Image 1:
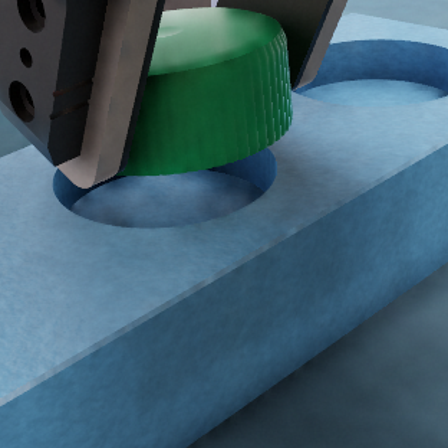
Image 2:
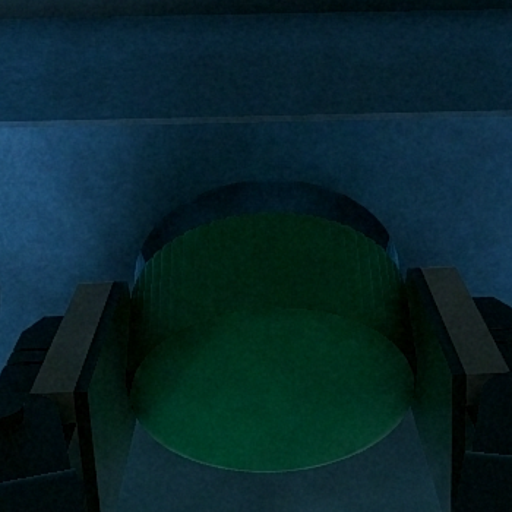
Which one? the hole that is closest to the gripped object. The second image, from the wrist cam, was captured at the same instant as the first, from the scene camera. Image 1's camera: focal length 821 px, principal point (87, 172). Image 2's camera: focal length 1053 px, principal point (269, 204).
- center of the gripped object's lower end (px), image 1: (174, 127)
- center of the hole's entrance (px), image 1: (163, 170)
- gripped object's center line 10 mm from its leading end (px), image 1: (167, 75)
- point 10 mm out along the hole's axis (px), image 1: (158, 122)
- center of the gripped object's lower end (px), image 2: (268, 307)
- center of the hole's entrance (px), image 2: (267, 281)
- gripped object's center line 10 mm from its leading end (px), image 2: (271, 360)
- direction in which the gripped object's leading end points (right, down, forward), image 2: [-0.04, -0.71, 0.70]
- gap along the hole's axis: 10 mm
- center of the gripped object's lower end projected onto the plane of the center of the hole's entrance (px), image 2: (266, 262)
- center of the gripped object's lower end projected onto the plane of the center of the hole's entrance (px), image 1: (178, 176)
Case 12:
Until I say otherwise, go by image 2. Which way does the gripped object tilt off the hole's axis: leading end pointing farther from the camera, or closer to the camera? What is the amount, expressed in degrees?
4.3° closer
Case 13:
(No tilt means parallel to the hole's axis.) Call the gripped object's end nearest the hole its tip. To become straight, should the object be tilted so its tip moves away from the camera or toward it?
It should be tilted so its tip moves away from the camera.
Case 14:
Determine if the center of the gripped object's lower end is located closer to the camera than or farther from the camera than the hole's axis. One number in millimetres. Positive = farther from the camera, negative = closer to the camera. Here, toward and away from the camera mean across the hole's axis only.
-4
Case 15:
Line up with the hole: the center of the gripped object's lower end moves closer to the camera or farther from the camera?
farther
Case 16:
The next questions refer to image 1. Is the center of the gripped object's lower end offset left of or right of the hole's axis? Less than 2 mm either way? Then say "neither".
right
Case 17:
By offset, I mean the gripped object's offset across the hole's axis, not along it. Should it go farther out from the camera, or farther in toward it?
Farther out from the camera, 3 mm.
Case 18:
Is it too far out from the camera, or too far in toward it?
Too far in toward the camera, 3 mm.
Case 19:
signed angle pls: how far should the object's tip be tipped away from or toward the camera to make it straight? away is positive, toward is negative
+3.5°
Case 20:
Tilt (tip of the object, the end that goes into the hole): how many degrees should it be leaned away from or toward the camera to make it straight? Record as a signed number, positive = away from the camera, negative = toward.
3.5°
